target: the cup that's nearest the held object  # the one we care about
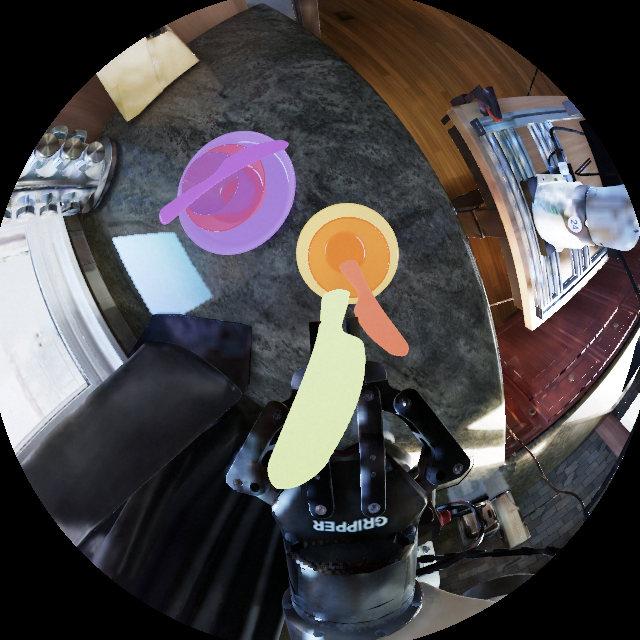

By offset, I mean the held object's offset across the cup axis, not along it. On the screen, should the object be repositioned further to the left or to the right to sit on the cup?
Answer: It should be repositioned further to the right.

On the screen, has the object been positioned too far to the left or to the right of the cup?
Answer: It has been positioned too far to the left.

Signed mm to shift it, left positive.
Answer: -11.0 mm

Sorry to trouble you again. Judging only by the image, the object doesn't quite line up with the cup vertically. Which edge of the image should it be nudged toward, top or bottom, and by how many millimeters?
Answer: Top, 28.4 mm

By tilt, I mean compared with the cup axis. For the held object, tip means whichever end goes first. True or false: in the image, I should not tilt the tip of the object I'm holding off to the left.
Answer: False
